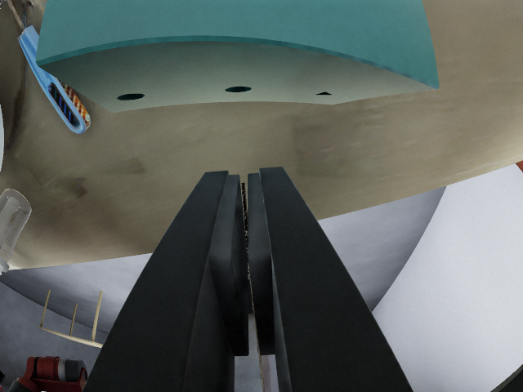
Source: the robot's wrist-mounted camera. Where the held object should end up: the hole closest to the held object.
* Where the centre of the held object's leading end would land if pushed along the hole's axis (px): (236, 89)
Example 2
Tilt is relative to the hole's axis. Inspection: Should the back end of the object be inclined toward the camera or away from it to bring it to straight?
The back end should be inclined 3° away from the camera.
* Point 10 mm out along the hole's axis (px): (240, 124)
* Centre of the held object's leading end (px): (243, 182)
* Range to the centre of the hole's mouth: 6.7 cm
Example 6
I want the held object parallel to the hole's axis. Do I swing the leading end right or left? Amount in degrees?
0°
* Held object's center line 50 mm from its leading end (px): (256, 322)
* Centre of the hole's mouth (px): (238, 89)
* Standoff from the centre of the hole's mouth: 26.3 mm
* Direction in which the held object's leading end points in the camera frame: [-0.07, -0.98, -0.18]
